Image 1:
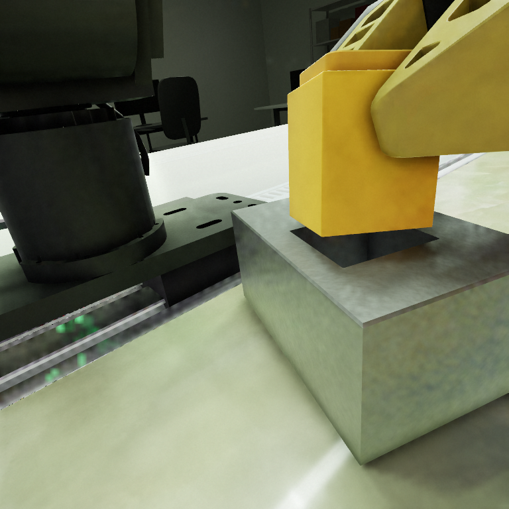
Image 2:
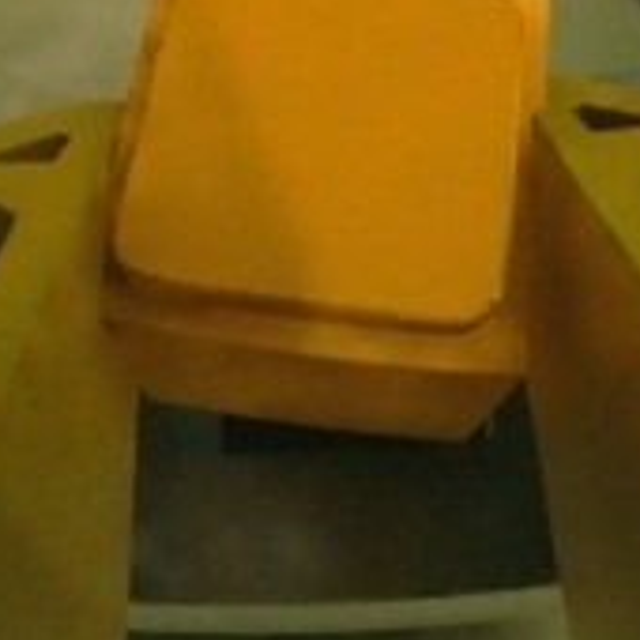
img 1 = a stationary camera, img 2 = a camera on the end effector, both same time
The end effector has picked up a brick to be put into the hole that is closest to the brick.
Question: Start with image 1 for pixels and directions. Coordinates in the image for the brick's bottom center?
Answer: (352, 220)
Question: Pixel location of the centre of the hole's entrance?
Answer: (357, 234)
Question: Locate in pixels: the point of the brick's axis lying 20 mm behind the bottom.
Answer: (354, 153)
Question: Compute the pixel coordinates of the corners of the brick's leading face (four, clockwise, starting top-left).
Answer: (289, 215), (374, 209), (433, 227), (321, 237)
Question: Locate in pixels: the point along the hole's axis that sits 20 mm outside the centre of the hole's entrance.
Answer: (358, 170)
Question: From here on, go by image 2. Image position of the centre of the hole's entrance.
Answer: (327, 309)
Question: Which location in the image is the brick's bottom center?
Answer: (329, 280)
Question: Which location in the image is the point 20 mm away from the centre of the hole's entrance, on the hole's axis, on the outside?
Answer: (302, 237)
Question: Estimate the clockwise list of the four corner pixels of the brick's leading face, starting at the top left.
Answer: (208, 126), (493, 159), (465, 442), (148, 399)
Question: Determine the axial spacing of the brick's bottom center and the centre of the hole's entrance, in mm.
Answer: 4.7
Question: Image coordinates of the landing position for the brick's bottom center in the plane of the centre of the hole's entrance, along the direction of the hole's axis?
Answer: (334, 295)
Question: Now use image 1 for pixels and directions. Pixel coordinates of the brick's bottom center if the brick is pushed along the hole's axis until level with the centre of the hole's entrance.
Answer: (352, 234)
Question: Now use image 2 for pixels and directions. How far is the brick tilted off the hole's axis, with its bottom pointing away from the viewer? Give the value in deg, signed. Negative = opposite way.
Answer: 8.1
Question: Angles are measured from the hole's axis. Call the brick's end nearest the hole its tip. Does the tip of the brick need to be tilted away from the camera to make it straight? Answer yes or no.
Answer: no
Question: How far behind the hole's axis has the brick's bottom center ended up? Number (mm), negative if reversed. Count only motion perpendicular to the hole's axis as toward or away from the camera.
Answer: 1.3
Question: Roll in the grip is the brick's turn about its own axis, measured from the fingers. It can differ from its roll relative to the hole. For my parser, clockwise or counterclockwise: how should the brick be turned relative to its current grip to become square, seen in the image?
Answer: counterclockwise
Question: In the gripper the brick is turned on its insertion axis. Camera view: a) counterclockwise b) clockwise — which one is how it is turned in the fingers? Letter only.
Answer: b
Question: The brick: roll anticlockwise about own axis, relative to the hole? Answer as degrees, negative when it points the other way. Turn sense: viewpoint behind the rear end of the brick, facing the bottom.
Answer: -10.2
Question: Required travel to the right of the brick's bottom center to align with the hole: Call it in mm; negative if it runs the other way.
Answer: -1.1
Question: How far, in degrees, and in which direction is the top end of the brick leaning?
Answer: 4.2° to the right
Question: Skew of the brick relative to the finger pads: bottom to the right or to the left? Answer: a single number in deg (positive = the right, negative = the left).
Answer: 0.5
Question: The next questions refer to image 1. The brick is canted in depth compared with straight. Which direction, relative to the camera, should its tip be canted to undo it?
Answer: Away from the camera
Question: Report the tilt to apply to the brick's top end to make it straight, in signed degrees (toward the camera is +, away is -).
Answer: +9.0°
